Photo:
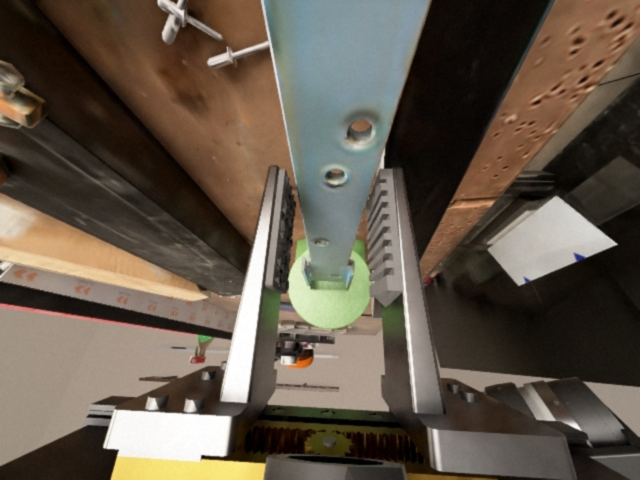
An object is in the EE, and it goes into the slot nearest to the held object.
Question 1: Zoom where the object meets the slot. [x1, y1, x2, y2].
[260, 200, 400, 340]
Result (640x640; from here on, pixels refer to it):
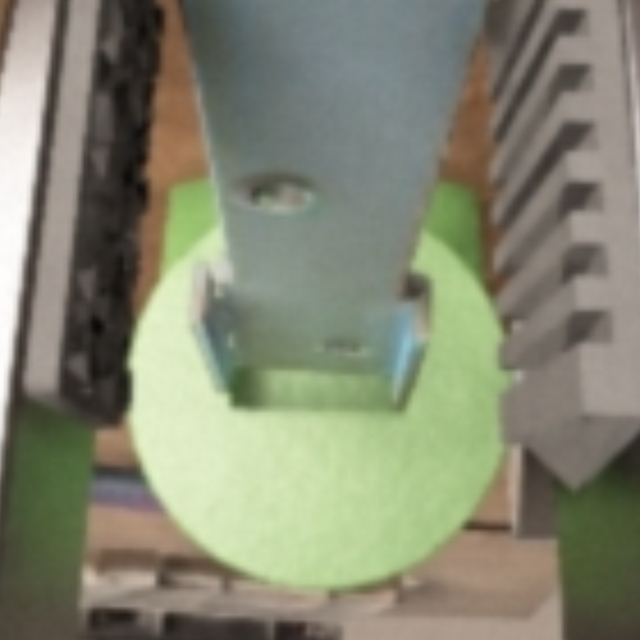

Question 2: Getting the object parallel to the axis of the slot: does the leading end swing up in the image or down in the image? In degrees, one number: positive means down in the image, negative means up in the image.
-10.7

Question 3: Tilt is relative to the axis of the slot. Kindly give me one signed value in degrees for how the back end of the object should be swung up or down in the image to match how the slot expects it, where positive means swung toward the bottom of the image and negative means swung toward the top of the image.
+10.7°

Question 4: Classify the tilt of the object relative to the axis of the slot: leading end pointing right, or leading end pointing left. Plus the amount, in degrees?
left, 1.2 deg

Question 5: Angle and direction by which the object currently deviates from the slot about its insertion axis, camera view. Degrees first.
2.9° clockwise

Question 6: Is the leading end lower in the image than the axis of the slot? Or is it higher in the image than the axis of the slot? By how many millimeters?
higher, 0.1 mm

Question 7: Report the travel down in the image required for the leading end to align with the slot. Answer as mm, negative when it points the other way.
0.1

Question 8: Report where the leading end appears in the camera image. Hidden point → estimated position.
(313, 378)

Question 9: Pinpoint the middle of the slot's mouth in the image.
(318, 383)

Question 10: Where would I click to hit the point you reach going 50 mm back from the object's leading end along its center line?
(314, 307)

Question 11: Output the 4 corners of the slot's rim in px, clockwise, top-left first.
(231, 354), (406, 357), (407, 412), (229, 409)

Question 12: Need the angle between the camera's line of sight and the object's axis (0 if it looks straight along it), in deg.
12.7 deg

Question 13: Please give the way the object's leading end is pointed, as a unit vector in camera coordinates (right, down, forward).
[0.03, 0.41, 0.91]

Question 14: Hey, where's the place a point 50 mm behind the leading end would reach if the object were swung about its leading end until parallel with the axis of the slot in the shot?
(307, 366)

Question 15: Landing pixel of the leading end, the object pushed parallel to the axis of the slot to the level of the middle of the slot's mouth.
(315, 382)
